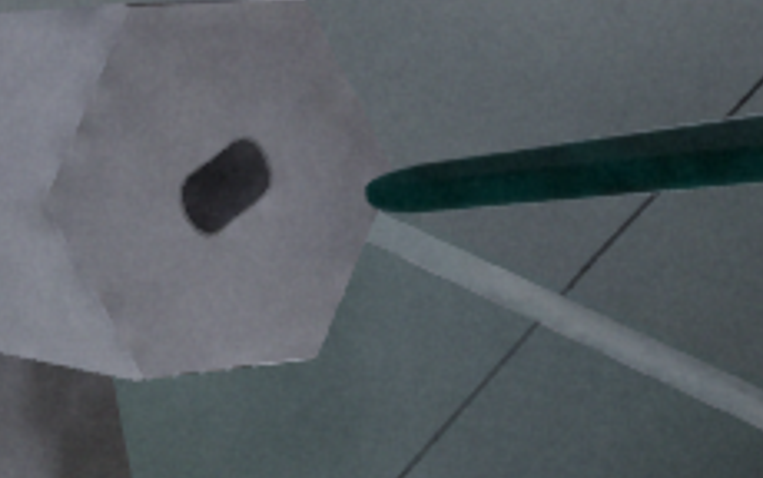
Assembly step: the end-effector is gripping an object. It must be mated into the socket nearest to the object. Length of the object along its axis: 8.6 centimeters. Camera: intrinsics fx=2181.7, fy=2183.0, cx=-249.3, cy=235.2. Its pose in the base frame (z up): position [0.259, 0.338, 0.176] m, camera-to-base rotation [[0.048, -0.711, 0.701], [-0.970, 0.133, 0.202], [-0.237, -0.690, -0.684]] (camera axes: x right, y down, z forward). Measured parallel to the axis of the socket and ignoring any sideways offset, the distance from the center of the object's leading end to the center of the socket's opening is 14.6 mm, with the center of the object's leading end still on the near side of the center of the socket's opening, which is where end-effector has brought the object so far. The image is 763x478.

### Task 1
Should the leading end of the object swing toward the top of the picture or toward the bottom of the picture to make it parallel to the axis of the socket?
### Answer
up
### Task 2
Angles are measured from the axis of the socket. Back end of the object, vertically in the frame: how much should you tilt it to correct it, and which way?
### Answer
8°, down
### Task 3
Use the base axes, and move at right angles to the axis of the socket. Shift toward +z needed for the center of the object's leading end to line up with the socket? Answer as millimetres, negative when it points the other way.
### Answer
0.0
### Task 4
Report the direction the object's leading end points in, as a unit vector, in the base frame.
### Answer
[0.47, 0.75, -0.46]
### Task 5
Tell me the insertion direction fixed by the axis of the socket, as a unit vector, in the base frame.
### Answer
[0.66, 0.56, -0.49]
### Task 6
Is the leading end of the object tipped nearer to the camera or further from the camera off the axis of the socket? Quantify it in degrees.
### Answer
13° nearer
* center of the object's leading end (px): [374, 193]
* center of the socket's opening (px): [226, 186]
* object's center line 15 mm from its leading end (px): [603, 166]
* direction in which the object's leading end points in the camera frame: [-0.60, 0.08, 0.80]
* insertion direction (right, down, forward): [-0.40, -0.05, 0.92]
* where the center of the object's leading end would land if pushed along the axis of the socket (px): [228, 185]
